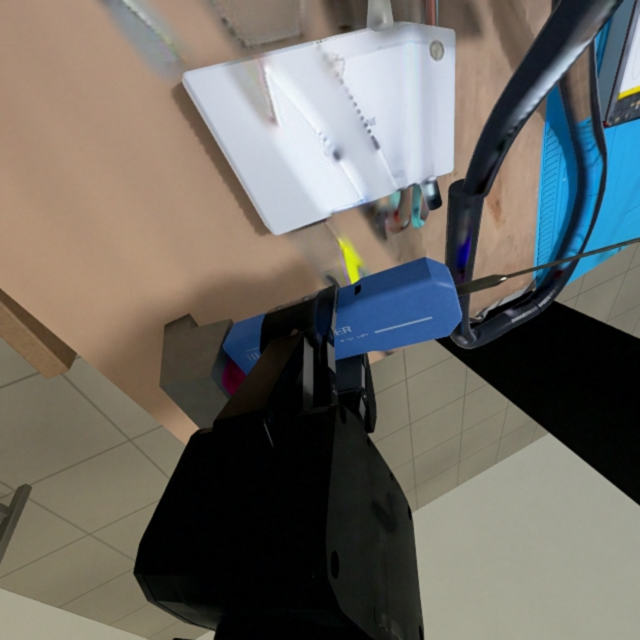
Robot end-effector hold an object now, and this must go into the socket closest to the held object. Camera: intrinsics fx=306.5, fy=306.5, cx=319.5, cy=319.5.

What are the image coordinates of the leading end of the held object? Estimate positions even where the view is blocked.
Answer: (241, 352)
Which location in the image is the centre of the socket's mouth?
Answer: (241, 383)
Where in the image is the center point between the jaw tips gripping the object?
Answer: (329, 323)
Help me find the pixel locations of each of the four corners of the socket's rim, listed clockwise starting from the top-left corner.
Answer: (233, 350), (256, 385), (249, 417), (223, 382)
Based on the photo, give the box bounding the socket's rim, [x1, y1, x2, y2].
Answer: [223, 350, 256, 417]
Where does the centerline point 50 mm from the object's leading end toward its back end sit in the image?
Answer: (306, 333)
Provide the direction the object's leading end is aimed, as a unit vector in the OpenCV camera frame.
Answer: [-0.90, 0.26, 0.36]
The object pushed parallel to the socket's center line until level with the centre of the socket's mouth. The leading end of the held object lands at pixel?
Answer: (234, 353)
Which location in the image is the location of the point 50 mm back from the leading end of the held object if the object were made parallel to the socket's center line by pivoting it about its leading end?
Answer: (311, 336)
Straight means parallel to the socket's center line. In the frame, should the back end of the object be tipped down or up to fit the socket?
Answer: down
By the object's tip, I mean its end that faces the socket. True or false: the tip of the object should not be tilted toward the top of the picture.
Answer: False
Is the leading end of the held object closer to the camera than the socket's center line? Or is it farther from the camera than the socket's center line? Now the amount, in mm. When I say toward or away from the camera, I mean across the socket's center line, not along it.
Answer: Closer, 2.0 mm
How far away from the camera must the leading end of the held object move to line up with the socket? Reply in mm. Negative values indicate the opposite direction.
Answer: 2.0
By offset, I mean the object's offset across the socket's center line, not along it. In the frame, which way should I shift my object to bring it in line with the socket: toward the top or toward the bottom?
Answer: bottom
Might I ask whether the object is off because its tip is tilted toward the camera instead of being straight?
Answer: No
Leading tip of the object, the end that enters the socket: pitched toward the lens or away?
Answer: Away
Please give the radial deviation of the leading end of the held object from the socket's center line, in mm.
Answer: 21.2 mm
